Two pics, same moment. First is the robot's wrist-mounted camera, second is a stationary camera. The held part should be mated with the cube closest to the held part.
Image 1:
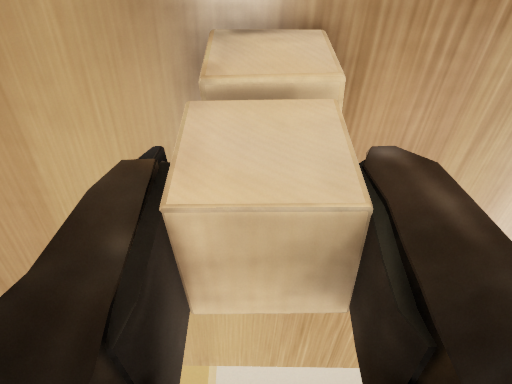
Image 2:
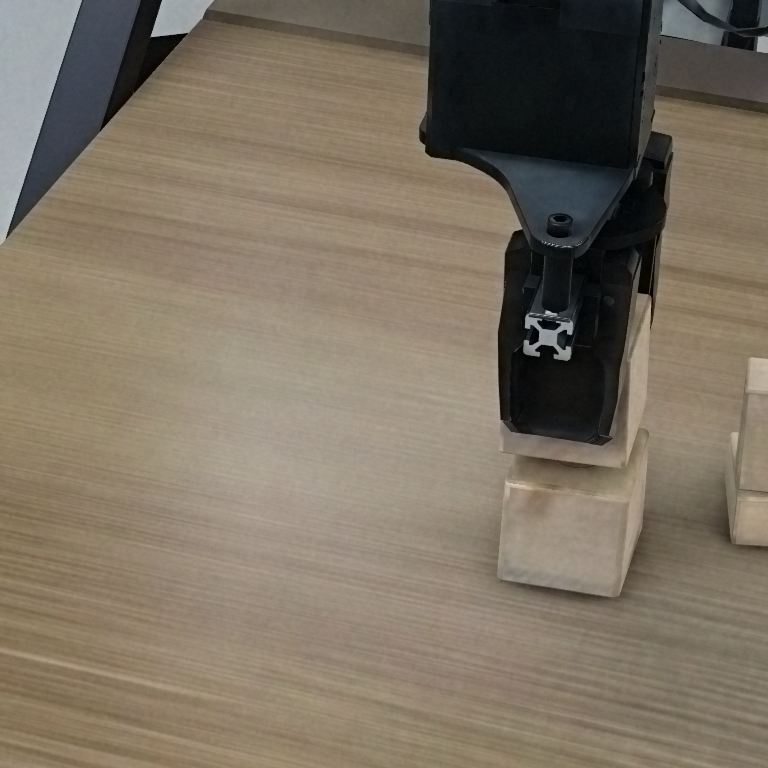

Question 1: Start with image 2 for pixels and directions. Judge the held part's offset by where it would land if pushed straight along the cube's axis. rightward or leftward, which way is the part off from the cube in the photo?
leftward
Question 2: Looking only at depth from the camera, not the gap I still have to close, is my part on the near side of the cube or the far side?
It's on the far side.
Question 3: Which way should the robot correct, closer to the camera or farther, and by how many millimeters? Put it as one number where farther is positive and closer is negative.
-2 mm
